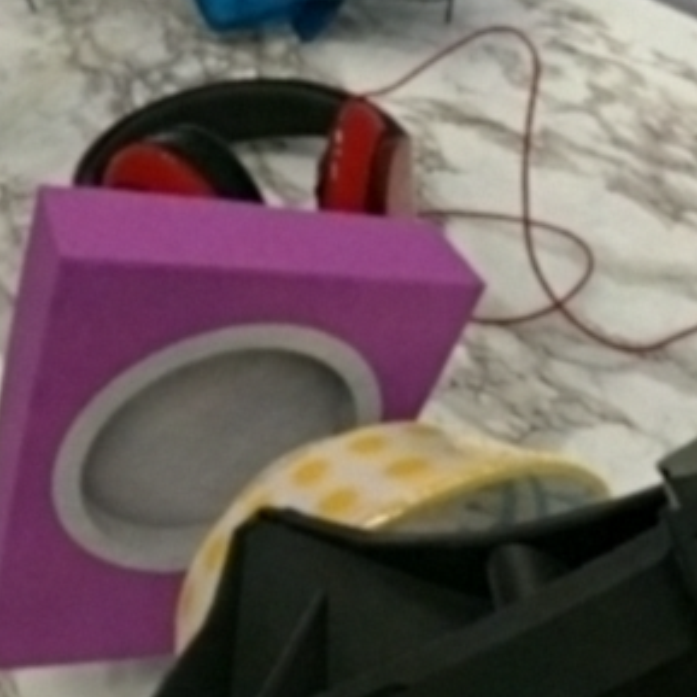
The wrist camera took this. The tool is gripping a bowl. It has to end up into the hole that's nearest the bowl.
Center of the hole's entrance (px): (223, 461)
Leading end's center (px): (309, 510)
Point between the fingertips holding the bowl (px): (316, 512)
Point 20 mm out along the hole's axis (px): (248, 518)
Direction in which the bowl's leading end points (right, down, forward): [-0.46, -0.54, 0.70]
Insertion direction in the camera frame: [-0.38, -0.59, 0.71]
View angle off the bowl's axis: 55°
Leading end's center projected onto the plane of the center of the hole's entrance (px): (292, 476)
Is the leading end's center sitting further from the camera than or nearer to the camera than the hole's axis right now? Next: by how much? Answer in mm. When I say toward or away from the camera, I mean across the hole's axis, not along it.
Further, 19.0 mm
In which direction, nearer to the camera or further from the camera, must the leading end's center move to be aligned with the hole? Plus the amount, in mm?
Nearer, 19.0 mm
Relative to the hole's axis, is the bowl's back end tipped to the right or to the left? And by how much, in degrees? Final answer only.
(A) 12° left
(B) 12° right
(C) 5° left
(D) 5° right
D
